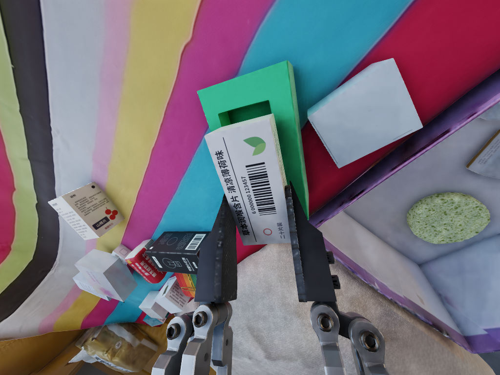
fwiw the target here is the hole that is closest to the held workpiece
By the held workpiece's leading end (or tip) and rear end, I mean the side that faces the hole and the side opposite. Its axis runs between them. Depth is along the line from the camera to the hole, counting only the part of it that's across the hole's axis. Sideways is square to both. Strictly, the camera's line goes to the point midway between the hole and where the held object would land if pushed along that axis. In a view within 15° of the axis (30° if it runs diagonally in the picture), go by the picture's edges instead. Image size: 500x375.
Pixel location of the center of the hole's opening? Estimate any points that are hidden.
x=256, y=163

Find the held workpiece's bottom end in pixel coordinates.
x=260, y=175

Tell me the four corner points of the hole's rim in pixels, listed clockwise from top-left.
x=217, y=113, x=269, y=99, x=289, y=205, x=246, y=208

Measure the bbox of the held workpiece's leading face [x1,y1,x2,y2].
[220, 112, 293, 221]

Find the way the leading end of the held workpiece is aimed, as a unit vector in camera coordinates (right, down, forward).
[0.19, -0.46, 0.87]

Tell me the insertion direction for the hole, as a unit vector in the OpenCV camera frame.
[0.27, -0.49, 0.83]

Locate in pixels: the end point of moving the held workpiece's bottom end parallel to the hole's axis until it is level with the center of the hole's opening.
x=262, y=171

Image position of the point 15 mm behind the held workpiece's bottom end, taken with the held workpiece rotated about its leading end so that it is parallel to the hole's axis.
x=254, y=186

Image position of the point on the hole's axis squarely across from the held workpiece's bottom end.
x=253, y=167

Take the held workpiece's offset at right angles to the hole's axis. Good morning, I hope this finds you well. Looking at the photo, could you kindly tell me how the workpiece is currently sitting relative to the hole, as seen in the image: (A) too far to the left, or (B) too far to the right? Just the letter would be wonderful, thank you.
B

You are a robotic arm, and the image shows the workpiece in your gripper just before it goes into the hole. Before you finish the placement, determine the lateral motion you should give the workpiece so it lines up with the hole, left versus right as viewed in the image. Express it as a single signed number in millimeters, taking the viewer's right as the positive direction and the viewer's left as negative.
-6.9 mm

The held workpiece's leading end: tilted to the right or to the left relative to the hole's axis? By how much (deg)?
3° left

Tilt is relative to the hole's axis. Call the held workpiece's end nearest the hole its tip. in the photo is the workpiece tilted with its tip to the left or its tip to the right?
left

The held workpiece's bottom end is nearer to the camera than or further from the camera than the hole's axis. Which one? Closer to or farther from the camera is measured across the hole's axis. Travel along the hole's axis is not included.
further

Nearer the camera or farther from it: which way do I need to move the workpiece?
Nearer the camera.

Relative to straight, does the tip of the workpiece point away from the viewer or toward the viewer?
away
